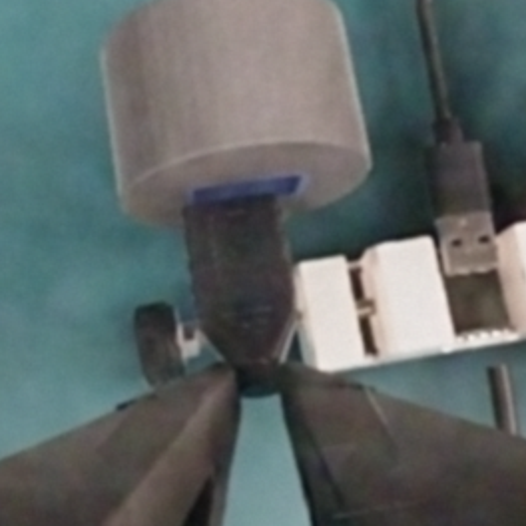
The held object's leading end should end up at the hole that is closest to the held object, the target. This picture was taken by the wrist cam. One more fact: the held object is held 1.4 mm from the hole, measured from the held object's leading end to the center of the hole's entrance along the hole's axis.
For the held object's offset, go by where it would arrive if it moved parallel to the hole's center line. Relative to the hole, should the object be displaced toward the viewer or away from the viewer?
Toward the viewer
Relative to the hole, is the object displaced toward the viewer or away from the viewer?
Away from the viewer
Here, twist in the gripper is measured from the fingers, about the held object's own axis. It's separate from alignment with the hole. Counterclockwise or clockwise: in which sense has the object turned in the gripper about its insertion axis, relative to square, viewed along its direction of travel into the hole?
Clockwise
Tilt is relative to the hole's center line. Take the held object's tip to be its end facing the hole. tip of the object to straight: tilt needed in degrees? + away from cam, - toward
-11°
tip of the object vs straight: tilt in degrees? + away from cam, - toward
+11°
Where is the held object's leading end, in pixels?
(229, 208)
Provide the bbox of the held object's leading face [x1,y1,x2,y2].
[179, 189, 277, 227]
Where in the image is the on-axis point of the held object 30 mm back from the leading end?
(255, 365)
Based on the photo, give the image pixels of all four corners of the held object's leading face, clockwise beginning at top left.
(179, 203), (277, 189), (276, 213), (184, 227)
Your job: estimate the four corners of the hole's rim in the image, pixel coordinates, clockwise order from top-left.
(192, 188), (303, 173), (297, 193), (194, 208)
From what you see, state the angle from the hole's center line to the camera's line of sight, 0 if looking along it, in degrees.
72°
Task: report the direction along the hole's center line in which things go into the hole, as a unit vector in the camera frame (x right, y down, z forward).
[-0.16, -0.96, 0.23]
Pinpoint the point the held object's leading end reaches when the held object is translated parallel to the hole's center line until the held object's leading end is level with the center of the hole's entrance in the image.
(228, 201)
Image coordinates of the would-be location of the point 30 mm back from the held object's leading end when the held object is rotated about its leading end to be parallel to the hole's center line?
(255, 372)
